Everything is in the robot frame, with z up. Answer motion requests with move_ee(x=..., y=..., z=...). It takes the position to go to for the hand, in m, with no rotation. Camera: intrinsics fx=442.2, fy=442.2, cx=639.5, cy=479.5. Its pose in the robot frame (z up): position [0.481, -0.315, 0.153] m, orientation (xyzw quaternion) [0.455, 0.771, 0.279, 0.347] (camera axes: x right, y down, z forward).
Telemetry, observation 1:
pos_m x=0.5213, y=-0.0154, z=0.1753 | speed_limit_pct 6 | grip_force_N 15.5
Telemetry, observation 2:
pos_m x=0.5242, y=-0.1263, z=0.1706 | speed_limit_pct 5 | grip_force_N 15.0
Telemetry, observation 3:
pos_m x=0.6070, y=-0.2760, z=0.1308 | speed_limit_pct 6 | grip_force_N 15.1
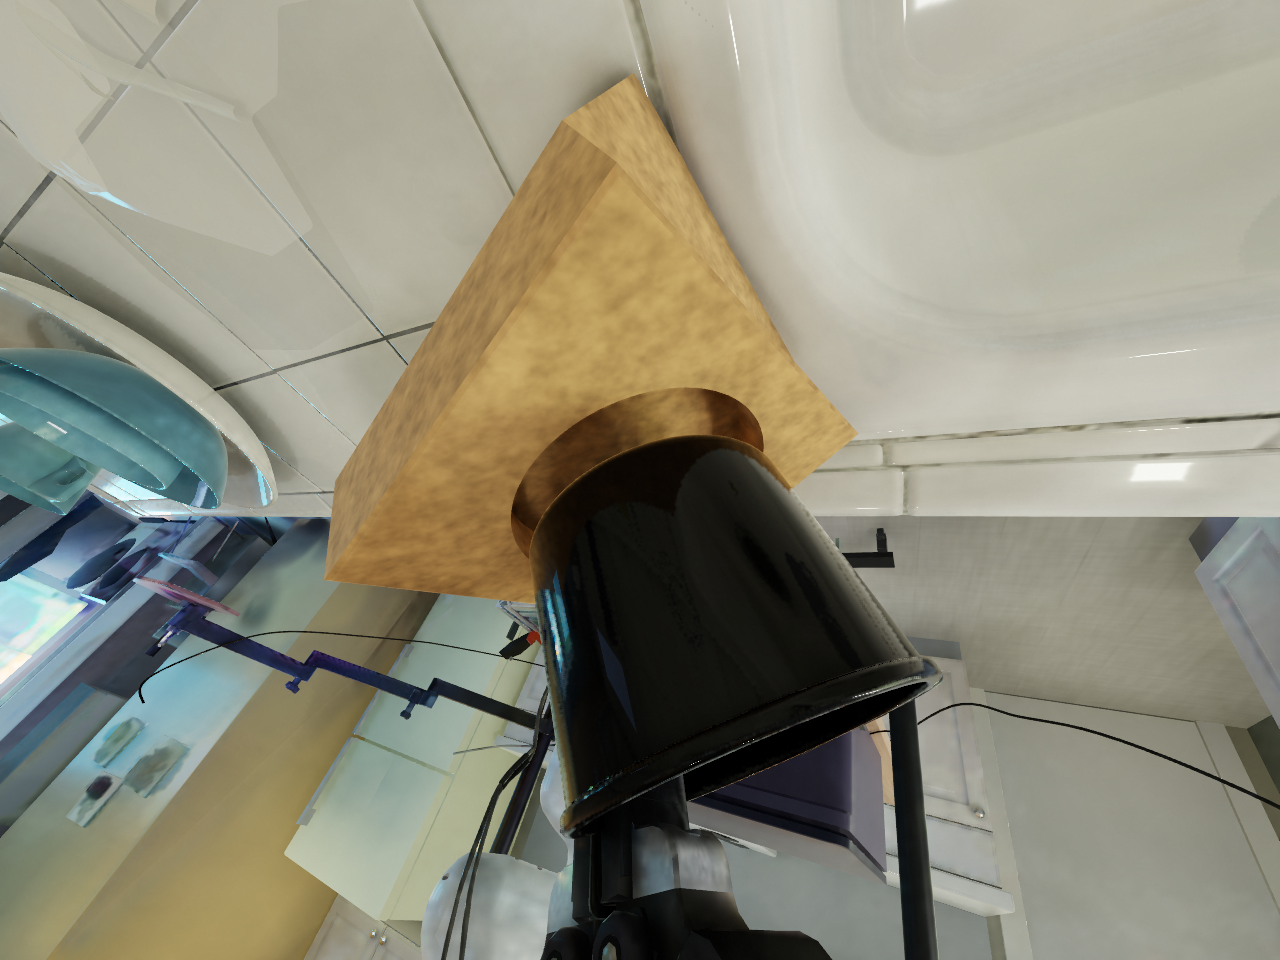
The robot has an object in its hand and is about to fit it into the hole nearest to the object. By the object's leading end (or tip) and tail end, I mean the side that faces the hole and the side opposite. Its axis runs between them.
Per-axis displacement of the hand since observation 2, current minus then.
x=0.0828, y=-0.1497, z=-0.0398
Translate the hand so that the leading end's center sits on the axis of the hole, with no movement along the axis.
move_ee(x=0.6066, y=-0.2757, z=0.1304)
